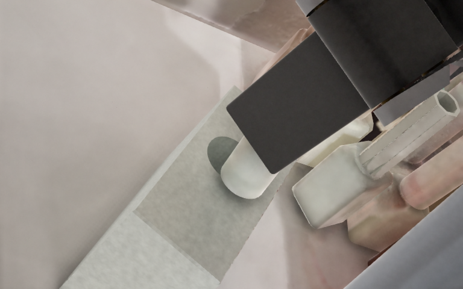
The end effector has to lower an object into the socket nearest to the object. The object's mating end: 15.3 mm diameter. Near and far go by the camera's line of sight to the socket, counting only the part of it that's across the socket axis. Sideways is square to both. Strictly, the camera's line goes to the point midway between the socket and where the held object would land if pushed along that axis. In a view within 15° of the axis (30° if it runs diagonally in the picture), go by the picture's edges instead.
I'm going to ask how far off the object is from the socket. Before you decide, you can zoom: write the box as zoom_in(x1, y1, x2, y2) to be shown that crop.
zoom_in(160, 100, 330, 270)
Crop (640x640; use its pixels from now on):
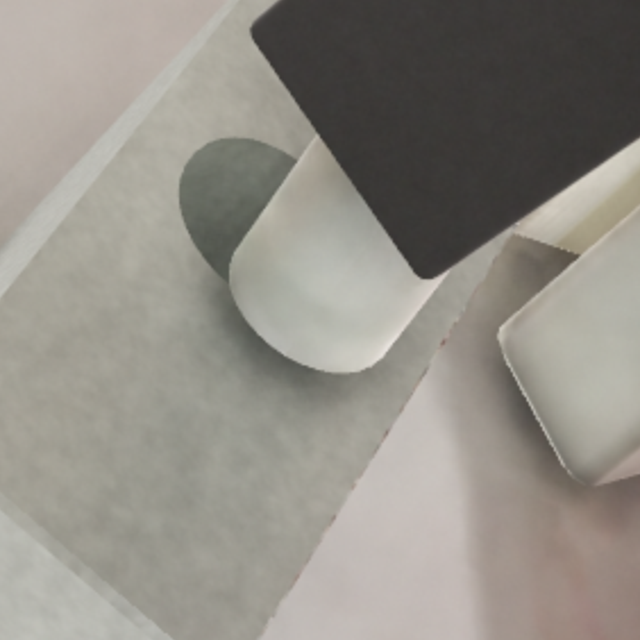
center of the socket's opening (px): (267, 223)
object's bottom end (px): (302, 311)
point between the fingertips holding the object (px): (496, 50)
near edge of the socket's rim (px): (215, 271)
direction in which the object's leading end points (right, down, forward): [-0.44, 0.62, 0.65]
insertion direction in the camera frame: [-0.53, 0.53, 0.67]
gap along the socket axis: 0.10 cm
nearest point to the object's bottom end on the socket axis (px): (273, 216)
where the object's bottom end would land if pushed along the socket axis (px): (296, 318)
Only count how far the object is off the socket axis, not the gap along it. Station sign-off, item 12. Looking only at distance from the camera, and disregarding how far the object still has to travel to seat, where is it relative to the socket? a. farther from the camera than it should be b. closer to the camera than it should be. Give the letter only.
b
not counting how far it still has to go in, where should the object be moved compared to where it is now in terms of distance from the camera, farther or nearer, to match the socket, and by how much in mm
farther, 5.5 mm
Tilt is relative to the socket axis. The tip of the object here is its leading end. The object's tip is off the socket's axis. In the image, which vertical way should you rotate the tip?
Up
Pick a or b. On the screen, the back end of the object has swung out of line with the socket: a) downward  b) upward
b
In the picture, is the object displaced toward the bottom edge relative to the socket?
Yes
